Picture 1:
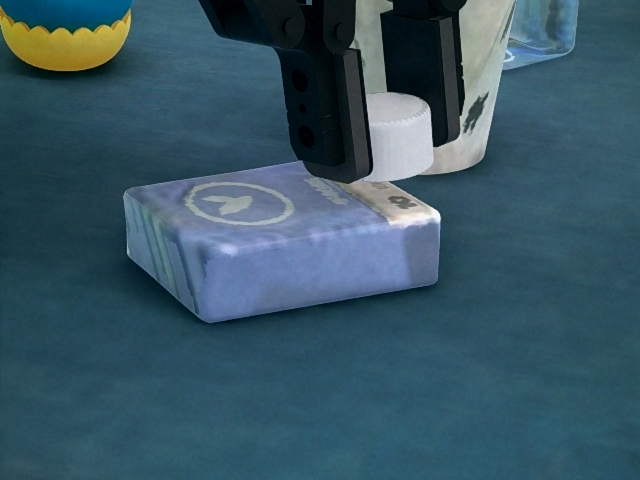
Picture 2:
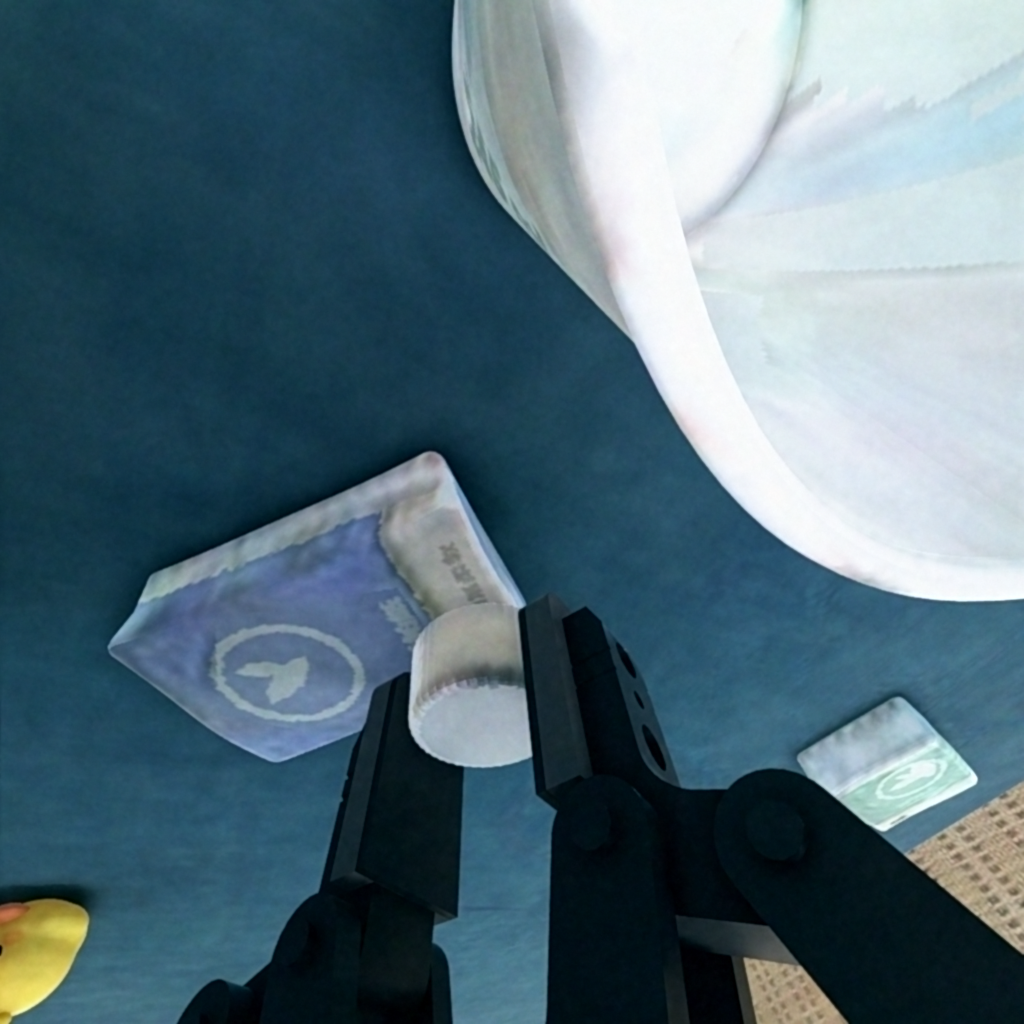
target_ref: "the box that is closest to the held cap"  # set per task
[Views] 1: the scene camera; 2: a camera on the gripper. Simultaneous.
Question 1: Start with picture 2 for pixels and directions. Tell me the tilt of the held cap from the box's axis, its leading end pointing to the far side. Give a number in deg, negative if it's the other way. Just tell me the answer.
0
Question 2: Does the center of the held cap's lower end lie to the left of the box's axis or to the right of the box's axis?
right
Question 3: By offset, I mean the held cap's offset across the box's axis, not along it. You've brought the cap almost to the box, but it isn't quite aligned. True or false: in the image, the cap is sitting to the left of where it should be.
False
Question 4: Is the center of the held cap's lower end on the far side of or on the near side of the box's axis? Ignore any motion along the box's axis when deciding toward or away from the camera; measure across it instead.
near side
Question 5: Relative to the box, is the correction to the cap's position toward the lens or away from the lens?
Away from the lens
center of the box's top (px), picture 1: (280, 198)
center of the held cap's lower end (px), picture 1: (381, 163)
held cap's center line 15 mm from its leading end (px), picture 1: (378, 113)
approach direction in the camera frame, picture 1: [-0.05, 0.93, 0.37]
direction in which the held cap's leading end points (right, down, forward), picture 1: [0.06, 0.92, 0.38]
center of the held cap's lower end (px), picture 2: (485, 653)
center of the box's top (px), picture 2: (346, 658)
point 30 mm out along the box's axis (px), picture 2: (335, 798)
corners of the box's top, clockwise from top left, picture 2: (96, 657), (454, 504), (542, 659), (266, 771)
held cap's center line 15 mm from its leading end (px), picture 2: (489, 718)
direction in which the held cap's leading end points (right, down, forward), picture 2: [-0.09, -0.57, 0.81]
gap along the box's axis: 8 mm
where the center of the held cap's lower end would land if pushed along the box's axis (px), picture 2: (480, 623)
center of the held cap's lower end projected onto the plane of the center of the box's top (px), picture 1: (379, 190)
